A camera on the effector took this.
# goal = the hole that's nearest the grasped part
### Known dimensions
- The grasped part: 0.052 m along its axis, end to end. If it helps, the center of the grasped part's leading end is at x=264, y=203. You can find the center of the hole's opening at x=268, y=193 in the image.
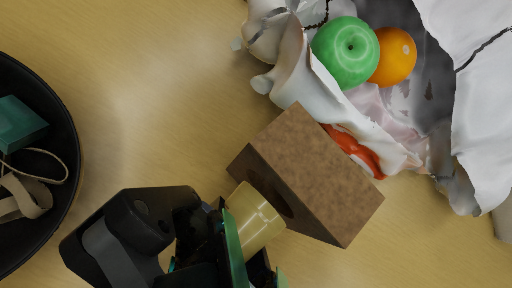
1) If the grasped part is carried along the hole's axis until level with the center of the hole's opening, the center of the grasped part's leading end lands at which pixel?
x=271, y=195

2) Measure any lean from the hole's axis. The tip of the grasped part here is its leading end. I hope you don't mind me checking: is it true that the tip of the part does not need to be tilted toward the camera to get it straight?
Yes

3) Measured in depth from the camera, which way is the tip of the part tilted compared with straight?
Toward the camera

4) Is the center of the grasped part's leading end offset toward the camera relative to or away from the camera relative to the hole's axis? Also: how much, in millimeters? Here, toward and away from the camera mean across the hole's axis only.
Unclear from this view: probably between 12.0 mm toward and 4.0 mm away. A closer look or another angle would help.
